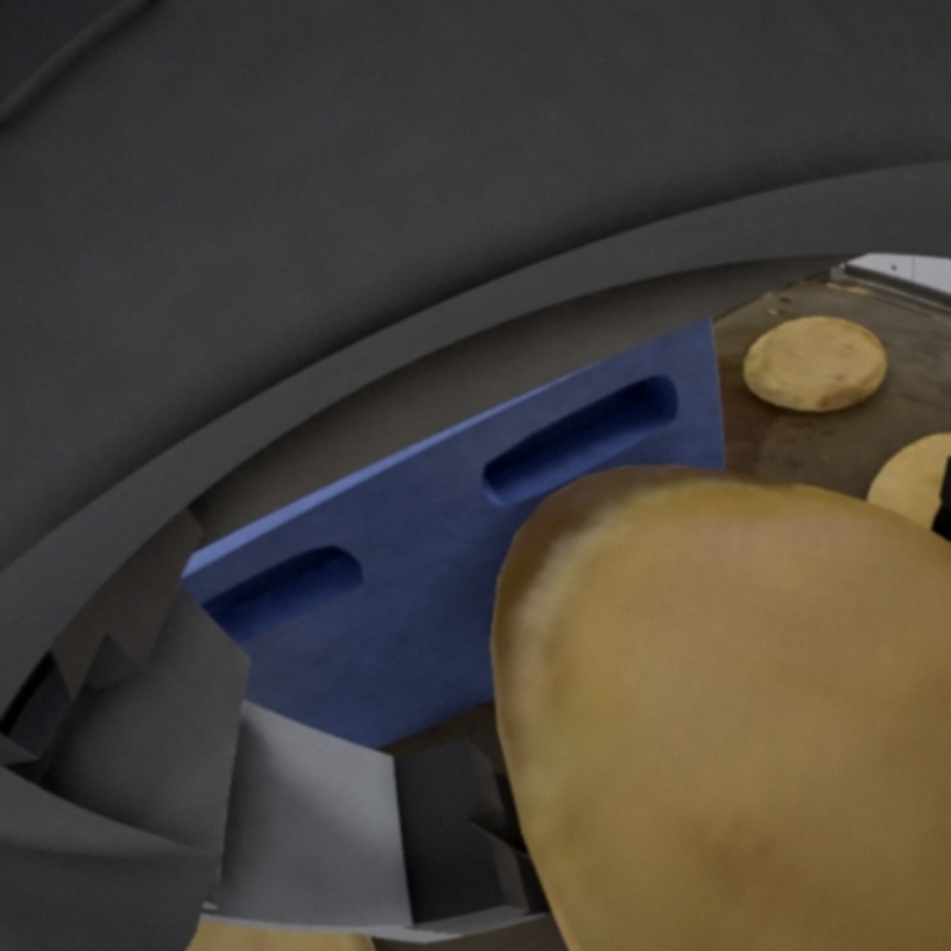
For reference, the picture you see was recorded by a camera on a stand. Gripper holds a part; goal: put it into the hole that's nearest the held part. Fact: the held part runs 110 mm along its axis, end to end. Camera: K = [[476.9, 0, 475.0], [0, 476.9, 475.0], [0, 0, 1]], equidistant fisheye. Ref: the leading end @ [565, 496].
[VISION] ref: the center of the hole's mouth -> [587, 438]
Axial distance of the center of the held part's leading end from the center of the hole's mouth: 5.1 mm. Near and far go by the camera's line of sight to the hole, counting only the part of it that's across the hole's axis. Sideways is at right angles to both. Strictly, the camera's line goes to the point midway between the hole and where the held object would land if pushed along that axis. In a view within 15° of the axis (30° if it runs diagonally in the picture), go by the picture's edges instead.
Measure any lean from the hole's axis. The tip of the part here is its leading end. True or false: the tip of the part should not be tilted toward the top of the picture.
False

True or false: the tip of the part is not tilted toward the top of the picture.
True

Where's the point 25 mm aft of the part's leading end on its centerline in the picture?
[640, 567]

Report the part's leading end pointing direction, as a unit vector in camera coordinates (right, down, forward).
[-0.32, -0.40, 0.86]

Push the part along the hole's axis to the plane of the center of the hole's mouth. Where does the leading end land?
[554, 483]
